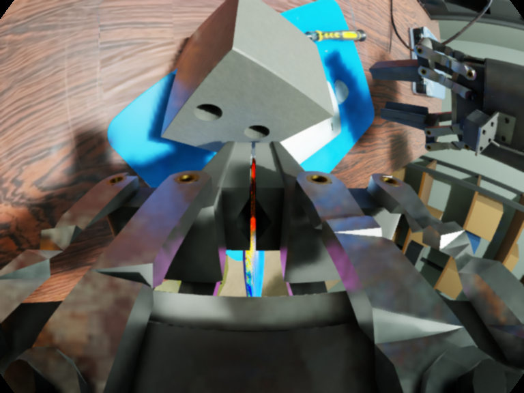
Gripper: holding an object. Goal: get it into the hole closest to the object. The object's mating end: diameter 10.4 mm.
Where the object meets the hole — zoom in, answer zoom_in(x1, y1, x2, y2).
zoom_in(190, 90, 340, 240)
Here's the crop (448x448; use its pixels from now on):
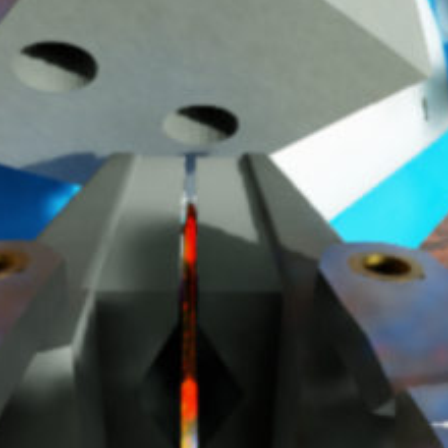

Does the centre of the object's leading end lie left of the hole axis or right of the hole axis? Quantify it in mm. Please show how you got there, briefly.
Leading end at (191, 203), hole at (200, 125)
Gap along the axis ≈ 14.6 mm
Pushed straight in, it lands at (190, 127)
Its miss has a component of 10.1 px left
Scale that way ≈ 5.8 px/mm
Offset = 10.1 / 5.8 = 1.7 mm
So: left, 1.7 mm

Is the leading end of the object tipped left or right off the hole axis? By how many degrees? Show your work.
Leading end at (191, 203)
30 mm back along its center line: (190, 384)
If it were straight, that would be at (193, 385)
The difference has a component of 3.2 px left
At about 6.29 px/mm, that's 3.2 / 6.29 = 0.5 mm
Its rear end leans asin(0.5 / 30) = 1° that way, so its leading end points right
So: right, 1°

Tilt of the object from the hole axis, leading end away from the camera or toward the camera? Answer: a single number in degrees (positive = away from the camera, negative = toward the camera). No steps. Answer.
-19
